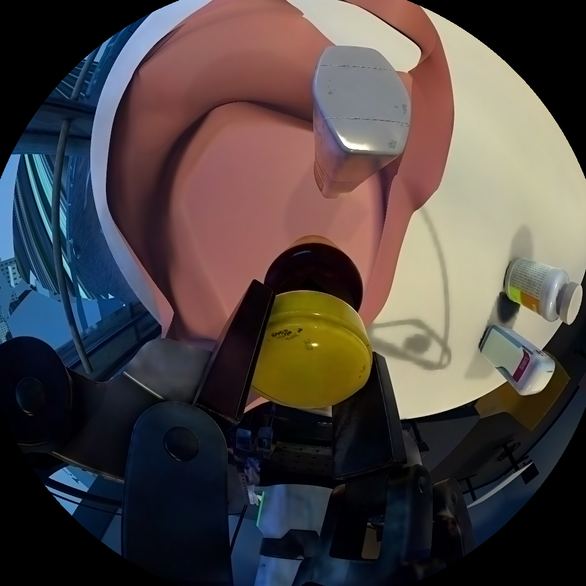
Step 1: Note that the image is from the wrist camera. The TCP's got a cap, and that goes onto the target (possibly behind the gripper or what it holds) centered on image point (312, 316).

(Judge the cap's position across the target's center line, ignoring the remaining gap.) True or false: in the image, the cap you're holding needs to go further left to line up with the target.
False

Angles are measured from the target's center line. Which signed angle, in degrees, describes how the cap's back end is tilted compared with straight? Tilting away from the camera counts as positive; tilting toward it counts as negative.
+12.6°

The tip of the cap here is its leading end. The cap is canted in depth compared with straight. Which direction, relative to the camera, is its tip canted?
Toward the camera

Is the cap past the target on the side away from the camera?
Yes

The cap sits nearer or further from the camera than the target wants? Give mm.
Further, 5.2 mm.
